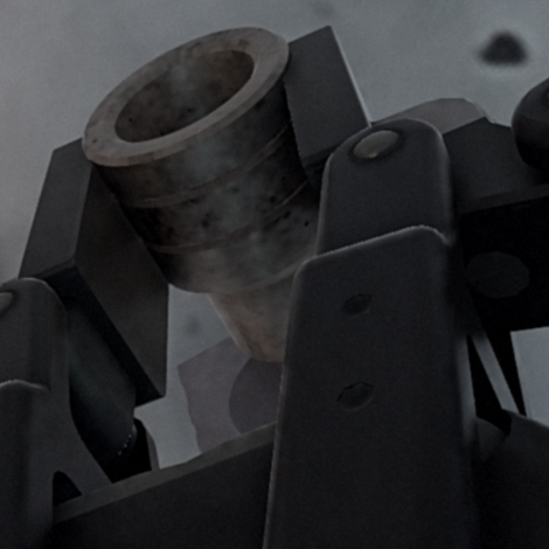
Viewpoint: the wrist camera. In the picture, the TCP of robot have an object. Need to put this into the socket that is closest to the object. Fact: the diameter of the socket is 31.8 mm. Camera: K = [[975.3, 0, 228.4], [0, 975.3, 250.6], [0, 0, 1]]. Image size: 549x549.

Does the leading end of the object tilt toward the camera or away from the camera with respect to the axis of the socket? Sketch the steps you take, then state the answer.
If it were straight, the object would be seen about 57° from end-on
It's seen about 53° from end-on
Its rear end leans 57 - 53 = 4° toward the camera, so its leading end points away from the camera
Final answer: away
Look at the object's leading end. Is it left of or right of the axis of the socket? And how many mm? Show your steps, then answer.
Leading end at (301, 310), socket at (315, 372)
Gap along the axis ≈ 11.9 mm
Pushed straight in, it lands at (330, 363)
Its miss has a component of 17.2 px right
Scale that way ≈ 6.12 px/mm
Offset = 17.2 / 6.12 = 2.8 mm
Final answer: right, 2.8 mm
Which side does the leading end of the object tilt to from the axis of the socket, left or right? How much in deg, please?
0°
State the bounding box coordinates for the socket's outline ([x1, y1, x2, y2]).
[229, 306, 408, 446]
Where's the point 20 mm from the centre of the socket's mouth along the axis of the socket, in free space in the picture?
(263, 280)
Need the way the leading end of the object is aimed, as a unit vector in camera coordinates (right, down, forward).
[0.42, 0.73, 0.53]
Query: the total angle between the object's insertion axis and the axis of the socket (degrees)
5°
